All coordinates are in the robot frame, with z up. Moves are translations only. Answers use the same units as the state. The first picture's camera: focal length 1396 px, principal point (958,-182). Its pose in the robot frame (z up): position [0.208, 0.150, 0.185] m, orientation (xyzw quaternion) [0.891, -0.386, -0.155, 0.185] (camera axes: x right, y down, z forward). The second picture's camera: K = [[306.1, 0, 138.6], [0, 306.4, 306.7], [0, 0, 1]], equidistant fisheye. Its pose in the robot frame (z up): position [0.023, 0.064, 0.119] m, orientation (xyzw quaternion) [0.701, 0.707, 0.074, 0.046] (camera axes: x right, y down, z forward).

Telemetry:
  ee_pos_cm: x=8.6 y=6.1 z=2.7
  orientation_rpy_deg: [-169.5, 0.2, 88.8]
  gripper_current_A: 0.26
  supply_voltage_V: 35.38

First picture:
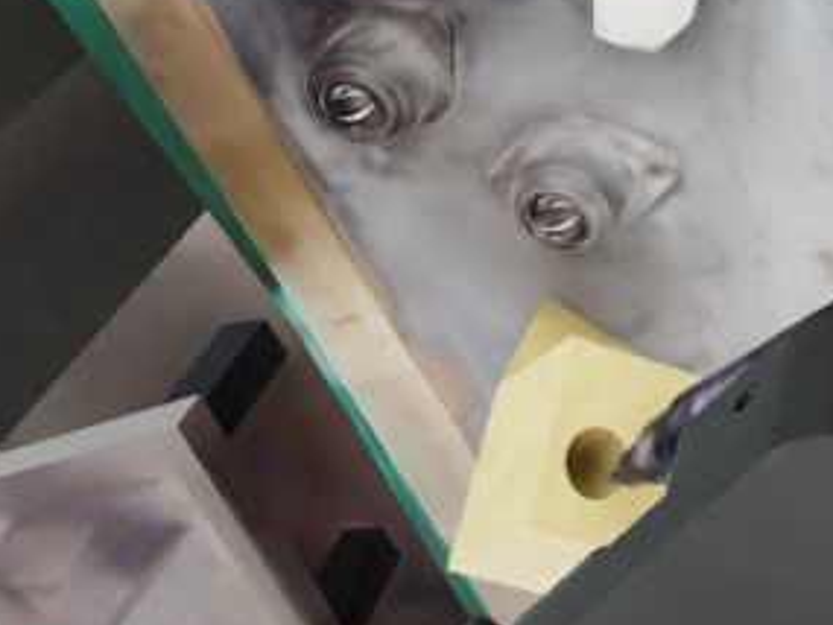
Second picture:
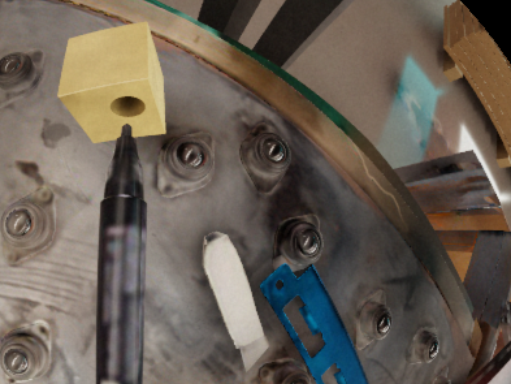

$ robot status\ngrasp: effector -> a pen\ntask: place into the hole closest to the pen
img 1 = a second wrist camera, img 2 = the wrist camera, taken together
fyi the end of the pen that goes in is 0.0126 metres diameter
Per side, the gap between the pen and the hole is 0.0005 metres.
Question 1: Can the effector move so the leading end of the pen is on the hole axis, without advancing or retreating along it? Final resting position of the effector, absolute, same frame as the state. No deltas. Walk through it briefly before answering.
Now at x=8.6 y=6.1 z=2.7
Move by x=0.1 y=0.0 z=-0.7
x: 8.6 + 0.1 = 8.7
y: 6.1 + 0.0 = 6.1
z: 2.7 - 0.7 = 2.0
Answer: x=8.7 y=6.1 z=2.0
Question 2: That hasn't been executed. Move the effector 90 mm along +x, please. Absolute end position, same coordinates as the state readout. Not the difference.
x=17.6 y=6.1 z=2.7
